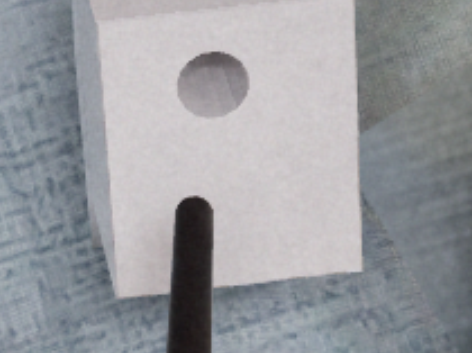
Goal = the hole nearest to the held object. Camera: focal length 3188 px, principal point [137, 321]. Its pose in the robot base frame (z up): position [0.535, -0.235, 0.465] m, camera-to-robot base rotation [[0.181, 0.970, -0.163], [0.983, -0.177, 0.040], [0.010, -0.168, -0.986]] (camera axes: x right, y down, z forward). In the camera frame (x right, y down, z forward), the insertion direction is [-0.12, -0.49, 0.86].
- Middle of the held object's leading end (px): [194, 208]
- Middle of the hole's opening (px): [212, 85]
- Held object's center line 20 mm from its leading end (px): [190, 313]
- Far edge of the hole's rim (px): [222, 116]
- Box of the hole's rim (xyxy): [176, 51, 248, 117]
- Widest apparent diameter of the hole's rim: 74 px
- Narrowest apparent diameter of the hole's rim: 65 px
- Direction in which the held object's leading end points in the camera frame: [0.04, -0.62, 0.79]
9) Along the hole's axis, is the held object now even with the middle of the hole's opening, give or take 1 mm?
No
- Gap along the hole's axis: 27.7 mm
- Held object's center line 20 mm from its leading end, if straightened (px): [219, 290]
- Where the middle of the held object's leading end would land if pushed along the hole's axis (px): [163, 106]
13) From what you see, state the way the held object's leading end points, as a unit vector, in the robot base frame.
[-0.72, 0.18, -0.67]
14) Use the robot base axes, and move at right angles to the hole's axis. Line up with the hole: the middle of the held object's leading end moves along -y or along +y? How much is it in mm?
+y, 6.5 mm
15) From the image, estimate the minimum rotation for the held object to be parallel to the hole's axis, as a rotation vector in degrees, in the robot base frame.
[-8, -7, 7]
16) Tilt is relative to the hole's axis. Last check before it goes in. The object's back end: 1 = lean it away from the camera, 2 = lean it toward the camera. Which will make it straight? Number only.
2
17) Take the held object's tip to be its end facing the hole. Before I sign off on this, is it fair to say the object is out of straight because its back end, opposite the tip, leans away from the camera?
Yes
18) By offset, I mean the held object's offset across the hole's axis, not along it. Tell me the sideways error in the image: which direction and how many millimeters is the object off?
Left, 6.6 mm
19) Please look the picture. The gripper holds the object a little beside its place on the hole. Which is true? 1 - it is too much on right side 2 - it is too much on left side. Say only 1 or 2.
2
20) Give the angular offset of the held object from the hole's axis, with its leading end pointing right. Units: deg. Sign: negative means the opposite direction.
11
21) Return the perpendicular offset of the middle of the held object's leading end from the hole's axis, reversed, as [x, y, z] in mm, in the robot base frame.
[-1.3, 6.5, 1.1]
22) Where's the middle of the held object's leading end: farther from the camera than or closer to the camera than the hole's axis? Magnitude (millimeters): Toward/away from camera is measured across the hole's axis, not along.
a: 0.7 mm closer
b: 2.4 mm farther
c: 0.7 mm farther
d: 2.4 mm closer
c
